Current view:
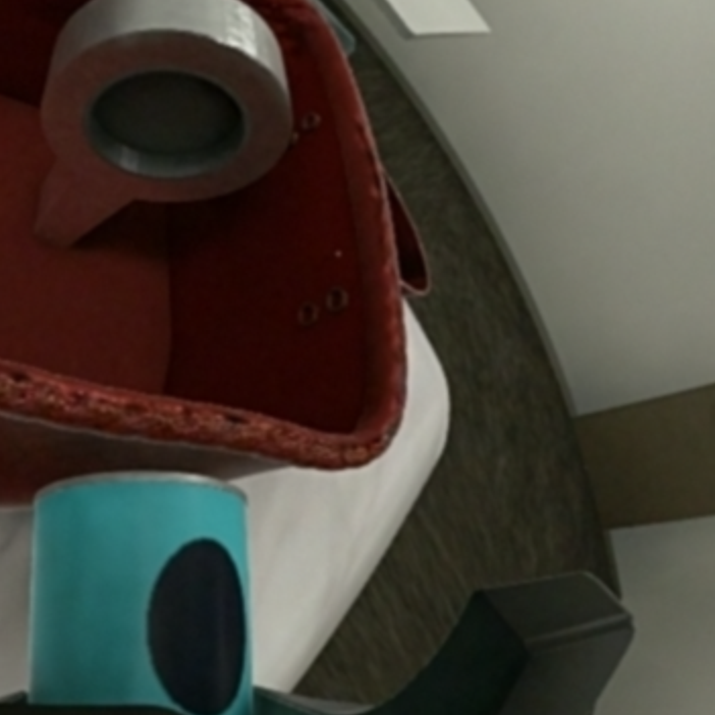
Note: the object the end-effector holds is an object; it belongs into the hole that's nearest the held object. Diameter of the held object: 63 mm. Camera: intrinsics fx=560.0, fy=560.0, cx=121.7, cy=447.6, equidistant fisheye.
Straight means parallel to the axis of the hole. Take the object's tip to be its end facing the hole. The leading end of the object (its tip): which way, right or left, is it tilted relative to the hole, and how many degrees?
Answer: Left, 3.2°
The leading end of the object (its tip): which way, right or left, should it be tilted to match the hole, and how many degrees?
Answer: Right, 3.2°
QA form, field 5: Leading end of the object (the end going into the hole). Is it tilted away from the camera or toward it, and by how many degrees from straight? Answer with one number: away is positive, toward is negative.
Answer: 8.0°
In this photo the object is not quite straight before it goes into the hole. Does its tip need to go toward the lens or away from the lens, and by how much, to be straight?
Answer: Toward the lens, 8.0°
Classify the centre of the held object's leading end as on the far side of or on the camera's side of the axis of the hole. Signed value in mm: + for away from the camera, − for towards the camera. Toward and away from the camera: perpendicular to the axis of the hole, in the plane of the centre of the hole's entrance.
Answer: -7.3
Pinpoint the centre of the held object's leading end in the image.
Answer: (140, 504)
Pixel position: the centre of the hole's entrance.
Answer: (166, 129)
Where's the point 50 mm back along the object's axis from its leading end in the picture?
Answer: (140, 675)
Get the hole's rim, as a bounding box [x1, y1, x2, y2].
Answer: [88, 70, 244, 177]
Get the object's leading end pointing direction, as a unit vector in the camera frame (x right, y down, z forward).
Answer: [0.01, -0.94, 0.35]
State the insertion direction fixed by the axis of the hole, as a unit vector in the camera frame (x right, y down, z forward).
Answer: [0.06, -0.97, 0.22]
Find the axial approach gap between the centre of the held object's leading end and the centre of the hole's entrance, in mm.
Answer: 154.8 mm
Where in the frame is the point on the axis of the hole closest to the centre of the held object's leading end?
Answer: (152, 507)
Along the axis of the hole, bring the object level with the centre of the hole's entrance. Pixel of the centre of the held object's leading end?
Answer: (158, 116)
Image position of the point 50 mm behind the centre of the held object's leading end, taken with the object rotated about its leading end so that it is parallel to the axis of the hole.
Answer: (130, 672)
